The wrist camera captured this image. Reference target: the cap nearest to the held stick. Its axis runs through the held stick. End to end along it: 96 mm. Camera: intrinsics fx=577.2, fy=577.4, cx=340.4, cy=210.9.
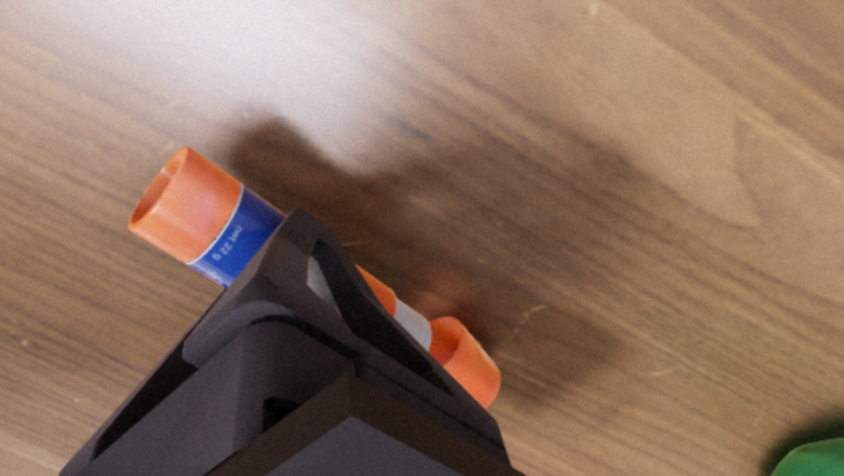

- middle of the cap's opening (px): (430, 346)
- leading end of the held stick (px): (404, 347)
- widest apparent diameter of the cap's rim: 72 px
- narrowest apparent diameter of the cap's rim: 41 px
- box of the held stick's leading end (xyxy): [378, 315, 431, 382]
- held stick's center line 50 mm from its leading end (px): (290, 273)
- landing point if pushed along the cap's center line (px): (423, 368)
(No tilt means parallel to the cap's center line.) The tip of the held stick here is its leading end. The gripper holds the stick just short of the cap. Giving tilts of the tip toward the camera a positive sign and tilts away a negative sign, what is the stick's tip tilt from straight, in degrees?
-7°
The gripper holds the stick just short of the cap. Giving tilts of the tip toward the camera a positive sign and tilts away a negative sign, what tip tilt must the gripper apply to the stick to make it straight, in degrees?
+7°
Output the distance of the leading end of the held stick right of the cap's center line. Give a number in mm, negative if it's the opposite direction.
-6.9
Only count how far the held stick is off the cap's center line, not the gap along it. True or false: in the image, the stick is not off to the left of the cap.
False
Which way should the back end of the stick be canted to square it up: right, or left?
It should be canted right.
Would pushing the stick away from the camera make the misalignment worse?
No
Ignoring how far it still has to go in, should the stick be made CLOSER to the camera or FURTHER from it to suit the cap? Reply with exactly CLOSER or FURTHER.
FURTHER
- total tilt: 13°
